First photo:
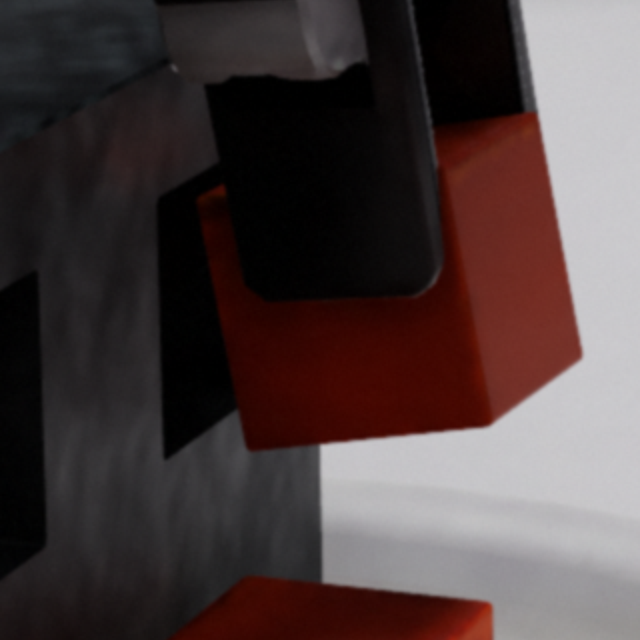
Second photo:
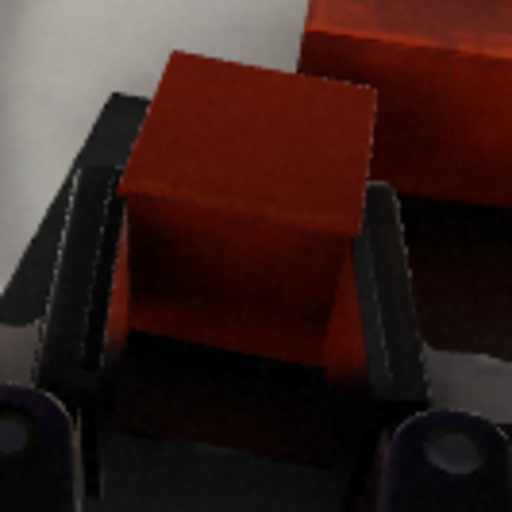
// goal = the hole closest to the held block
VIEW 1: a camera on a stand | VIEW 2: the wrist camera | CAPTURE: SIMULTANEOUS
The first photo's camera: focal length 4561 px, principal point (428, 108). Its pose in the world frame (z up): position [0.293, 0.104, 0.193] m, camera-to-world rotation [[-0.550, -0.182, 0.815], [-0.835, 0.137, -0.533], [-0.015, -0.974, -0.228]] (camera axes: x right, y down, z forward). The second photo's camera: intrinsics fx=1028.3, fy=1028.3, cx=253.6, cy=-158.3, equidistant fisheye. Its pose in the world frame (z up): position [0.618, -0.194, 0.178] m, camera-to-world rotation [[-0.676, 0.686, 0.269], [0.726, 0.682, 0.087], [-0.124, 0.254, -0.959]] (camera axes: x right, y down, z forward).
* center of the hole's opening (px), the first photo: (213, 296)
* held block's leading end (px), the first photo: (273, 293)
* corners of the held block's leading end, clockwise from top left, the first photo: (193, 196), (301, 141), (349, 385), (244, 454)
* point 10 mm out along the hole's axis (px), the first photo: (299, 303)
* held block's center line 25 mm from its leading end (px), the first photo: (485, 269)
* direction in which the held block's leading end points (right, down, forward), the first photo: [-0.91, 0.12, 0.40]
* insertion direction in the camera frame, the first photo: [-0.94, -0.06, 0.33]
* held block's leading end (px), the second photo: (236, 274)
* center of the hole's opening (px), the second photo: (219, 305)
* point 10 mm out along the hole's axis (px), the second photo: (225, 254)
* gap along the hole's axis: 7.8 mm
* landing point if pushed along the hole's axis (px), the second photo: (231, 313)
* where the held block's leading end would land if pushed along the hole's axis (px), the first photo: (206, 288)

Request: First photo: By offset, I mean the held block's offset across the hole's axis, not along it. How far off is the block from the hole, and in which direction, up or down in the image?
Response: 0.8 mm up

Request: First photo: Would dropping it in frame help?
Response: Yes

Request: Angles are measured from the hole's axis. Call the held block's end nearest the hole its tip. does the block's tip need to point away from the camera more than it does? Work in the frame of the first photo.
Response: no

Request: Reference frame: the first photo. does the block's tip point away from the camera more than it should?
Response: yes

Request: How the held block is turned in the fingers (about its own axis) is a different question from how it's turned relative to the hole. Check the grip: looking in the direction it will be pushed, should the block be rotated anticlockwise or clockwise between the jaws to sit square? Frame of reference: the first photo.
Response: It should be rotated anticlockwise between the jaws.

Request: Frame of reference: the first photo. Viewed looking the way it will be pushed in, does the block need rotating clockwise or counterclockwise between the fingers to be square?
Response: counterclockwise

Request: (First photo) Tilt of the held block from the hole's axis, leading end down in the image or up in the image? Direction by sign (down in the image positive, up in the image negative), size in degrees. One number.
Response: +10

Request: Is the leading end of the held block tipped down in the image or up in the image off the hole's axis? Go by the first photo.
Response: down

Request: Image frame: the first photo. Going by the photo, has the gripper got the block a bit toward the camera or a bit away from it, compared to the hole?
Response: A bit toward the camera, 2.3 mm.

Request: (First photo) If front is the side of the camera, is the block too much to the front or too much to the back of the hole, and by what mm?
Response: Too much to the front, 2.3 mm.

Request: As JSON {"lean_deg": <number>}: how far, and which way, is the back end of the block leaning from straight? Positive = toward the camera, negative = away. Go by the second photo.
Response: {"lean_deg": 11}

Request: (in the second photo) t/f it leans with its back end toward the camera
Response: true
